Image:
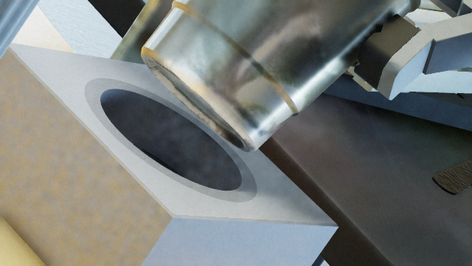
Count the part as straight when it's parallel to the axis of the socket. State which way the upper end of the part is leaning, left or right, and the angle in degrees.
Right, 9 degrees

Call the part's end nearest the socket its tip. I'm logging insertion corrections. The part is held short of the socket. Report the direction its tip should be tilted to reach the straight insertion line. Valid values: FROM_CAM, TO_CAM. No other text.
FROM_CAM

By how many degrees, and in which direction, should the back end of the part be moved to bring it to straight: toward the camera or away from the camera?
24°, toward the camera

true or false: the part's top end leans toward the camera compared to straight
false
